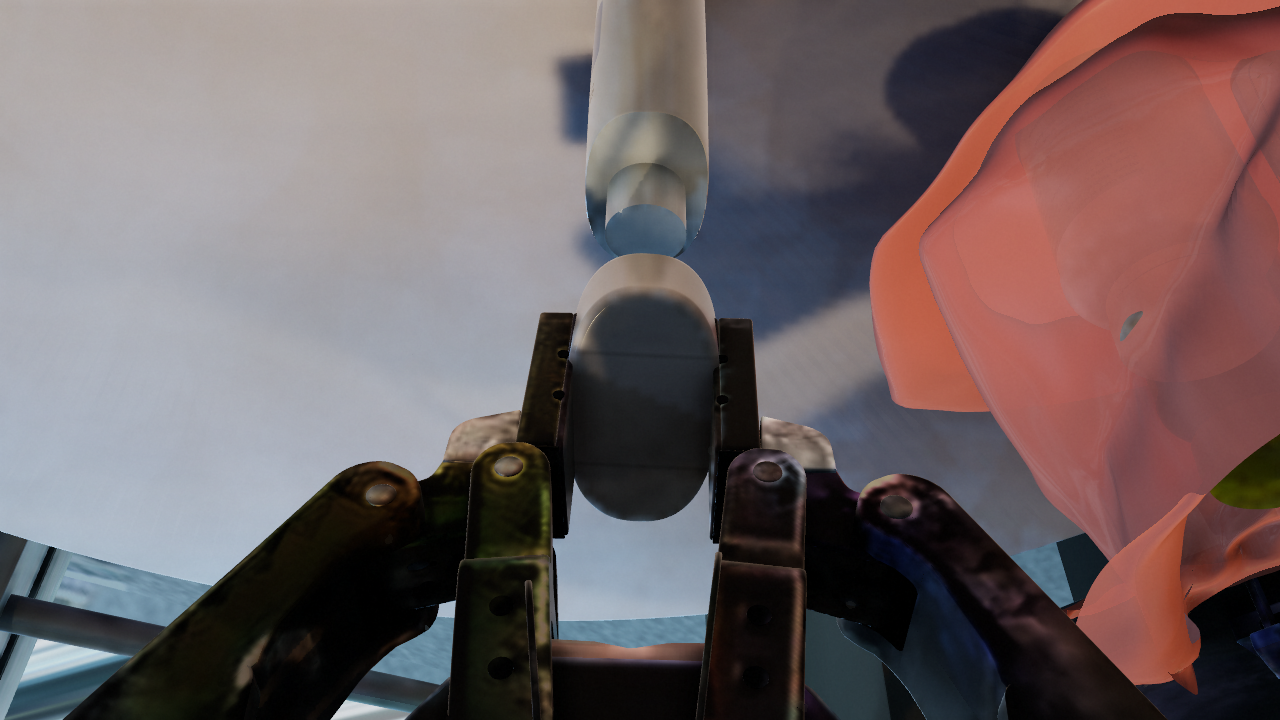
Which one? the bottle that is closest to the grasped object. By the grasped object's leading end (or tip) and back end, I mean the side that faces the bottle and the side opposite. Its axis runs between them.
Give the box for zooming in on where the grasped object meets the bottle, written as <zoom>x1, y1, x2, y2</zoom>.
<zoom>430, 60, 930, 560</zoom>
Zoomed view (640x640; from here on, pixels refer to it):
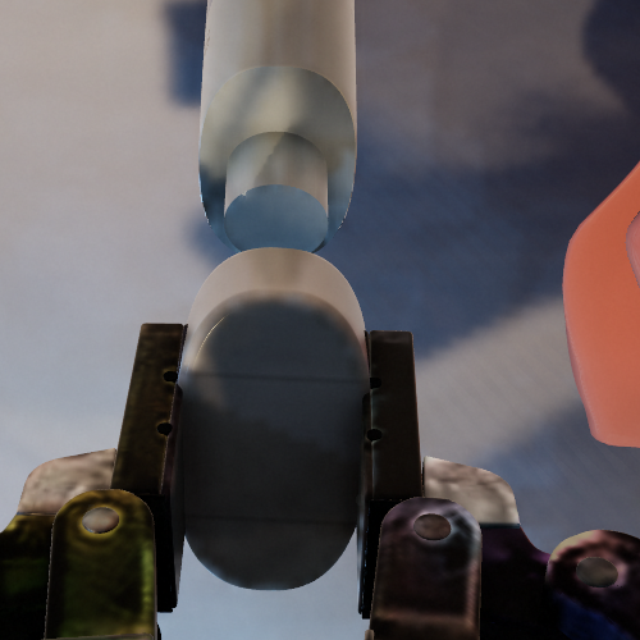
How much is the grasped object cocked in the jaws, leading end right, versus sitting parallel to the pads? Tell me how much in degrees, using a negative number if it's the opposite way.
0
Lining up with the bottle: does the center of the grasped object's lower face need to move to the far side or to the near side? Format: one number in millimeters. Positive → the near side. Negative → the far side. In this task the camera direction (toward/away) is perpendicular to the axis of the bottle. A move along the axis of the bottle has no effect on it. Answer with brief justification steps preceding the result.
Leading end at (273, 392), bottle at (275, 224)
Gap along the axis ≈ 40.9 mm
Pushed straight on, it lands at (278, 209)
Its miss has a component of 15.3 px to the near side
Scale that way ≈ 4.34 px/mm
Offset = 15.3 / 4.34 = 3.5 mm
Answer: -3.5
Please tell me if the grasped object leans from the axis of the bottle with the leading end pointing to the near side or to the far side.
Far side
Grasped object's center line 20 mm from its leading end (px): (270, 448)
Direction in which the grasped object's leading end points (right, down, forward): [0.02, -0.38, 0.93]
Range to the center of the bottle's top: 23.1 cm
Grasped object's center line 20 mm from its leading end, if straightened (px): (269, 501)
